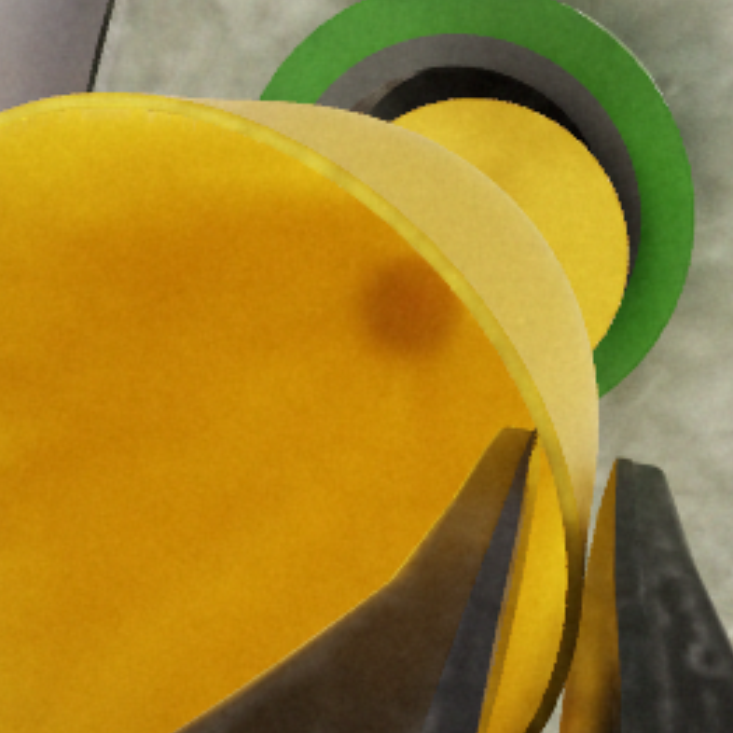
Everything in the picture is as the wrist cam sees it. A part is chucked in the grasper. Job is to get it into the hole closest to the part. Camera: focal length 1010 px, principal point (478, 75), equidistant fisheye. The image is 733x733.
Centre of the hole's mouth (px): (455, 218)
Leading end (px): (474, 251)
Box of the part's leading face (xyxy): [329, 99, 627, 398]
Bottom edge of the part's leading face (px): (472, 398)
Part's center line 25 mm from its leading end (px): (452, 270)
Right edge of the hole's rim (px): (608, 222)
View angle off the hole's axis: 15°
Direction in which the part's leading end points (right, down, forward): [0.19, 0.00, 0.98]
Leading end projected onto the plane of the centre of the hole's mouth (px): (481, 242)
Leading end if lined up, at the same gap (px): (447, 227)
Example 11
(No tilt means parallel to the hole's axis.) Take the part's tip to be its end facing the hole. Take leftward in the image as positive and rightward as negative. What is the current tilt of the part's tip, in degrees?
-2°
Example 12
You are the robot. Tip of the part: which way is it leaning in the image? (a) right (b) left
a
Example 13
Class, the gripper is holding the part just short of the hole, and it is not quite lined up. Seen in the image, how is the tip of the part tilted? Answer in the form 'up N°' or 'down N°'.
down 3°
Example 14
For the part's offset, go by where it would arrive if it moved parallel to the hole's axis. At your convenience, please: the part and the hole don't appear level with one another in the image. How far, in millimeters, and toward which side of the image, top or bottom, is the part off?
Toward the bottom, 6.0 mm
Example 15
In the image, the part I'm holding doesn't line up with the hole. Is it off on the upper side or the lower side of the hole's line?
lower
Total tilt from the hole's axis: 4°
